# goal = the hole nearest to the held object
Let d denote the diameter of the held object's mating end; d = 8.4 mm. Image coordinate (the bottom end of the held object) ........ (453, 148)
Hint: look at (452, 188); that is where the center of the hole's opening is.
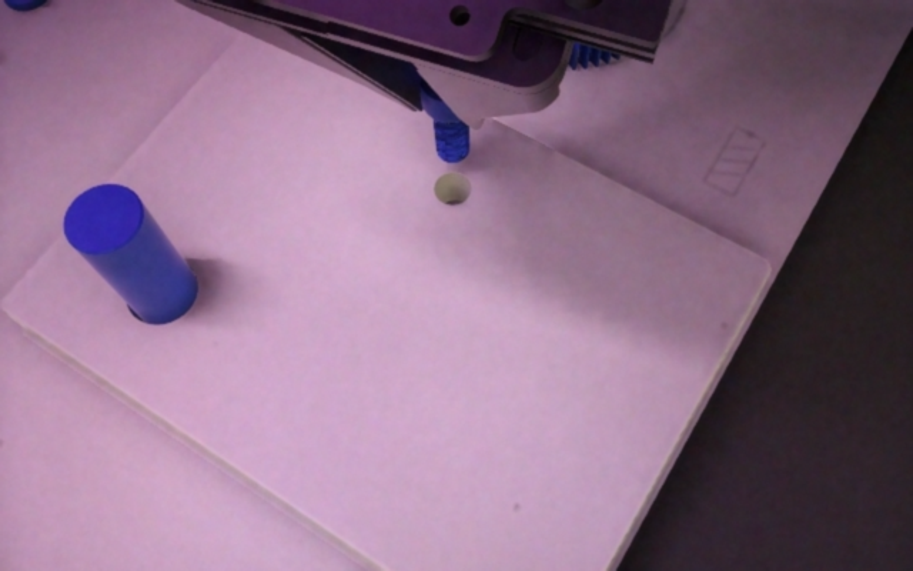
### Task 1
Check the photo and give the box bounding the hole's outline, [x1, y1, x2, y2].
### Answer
[434, 172, 471, 204]
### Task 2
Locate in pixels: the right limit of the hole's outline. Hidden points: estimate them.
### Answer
(471, 187)
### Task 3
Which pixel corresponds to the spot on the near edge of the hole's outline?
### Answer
(454, 204)
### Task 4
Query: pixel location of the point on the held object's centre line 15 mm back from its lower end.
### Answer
(450, 113)
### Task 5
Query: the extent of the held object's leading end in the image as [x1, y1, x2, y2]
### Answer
[436, 134, 470, 163]
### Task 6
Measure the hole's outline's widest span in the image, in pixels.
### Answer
37 px
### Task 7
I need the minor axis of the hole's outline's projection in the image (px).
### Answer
32 px
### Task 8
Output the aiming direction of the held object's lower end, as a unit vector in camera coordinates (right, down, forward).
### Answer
[0.03, 0.40, 0.91]
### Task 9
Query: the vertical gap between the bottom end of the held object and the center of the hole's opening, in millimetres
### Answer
3.7 mm
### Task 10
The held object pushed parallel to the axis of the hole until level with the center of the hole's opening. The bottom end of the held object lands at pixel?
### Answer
(453, 156)
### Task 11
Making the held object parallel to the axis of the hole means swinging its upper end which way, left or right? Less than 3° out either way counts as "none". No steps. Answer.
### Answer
none
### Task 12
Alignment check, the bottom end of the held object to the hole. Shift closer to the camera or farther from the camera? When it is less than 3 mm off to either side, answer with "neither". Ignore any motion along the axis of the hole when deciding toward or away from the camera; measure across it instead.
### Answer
closer
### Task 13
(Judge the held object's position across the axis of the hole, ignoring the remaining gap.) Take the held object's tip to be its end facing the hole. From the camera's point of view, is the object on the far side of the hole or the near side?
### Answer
The far side
